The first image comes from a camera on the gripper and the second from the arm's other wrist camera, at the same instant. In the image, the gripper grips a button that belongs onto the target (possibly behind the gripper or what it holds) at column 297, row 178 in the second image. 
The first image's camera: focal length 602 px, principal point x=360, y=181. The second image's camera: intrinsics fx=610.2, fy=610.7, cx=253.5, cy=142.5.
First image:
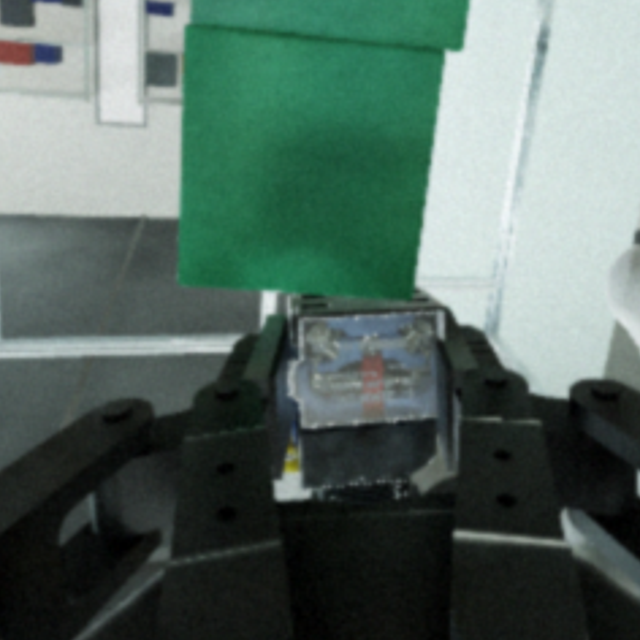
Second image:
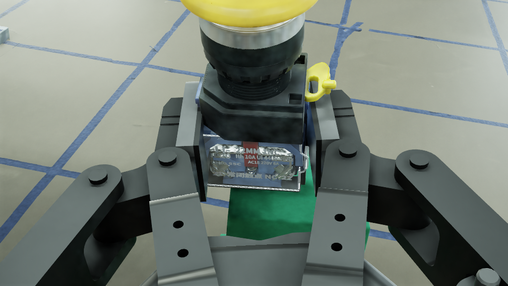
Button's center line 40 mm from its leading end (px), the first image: x=367, y=466
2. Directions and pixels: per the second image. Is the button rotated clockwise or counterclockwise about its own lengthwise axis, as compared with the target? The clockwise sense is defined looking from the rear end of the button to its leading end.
Clockwise
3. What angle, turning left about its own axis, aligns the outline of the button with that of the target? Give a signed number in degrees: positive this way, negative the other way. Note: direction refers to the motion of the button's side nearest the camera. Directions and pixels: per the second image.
-4.2
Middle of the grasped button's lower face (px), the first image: x=363, y=298
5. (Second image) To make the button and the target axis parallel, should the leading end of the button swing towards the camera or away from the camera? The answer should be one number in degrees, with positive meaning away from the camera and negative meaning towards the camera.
-14.6
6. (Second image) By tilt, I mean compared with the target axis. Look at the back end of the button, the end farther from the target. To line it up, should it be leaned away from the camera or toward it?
Away
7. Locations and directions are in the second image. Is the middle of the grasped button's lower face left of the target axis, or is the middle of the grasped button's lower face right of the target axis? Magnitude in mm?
Left, 15.2 mm
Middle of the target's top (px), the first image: x=301, y=250
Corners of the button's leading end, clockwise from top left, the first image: x=287, y=291, x=421, y=284, x=451, y=306, x=290, y=315
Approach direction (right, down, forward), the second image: [-0.08, 0.84, 0.54]
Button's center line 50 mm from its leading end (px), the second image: x=250, y=43
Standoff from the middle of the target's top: 9.2 mm
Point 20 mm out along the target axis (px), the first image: x=295, y=326
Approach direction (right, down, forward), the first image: [0.10, -0.96, -0.25]
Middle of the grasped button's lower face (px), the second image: x=256, y=160
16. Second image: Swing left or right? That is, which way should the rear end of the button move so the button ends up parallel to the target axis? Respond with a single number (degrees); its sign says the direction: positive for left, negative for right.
-5.0
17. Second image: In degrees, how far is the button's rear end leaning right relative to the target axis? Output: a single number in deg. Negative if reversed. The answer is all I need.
-5.0
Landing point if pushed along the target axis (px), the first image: x=367, y=262
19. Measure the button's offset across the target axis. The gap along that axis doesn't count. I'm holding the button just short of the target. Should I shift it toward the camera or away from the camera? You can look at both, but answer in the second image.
I should shift it away from the camera.
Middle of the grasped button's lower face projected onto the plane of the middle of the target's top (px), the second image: x=253, y=182
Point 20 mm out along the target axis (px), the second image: x=304, y=130
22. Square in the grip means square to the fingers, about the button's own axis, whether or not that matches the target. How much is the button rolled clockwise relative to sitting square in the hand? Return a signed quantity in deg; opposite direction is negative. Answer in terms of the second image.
7.4
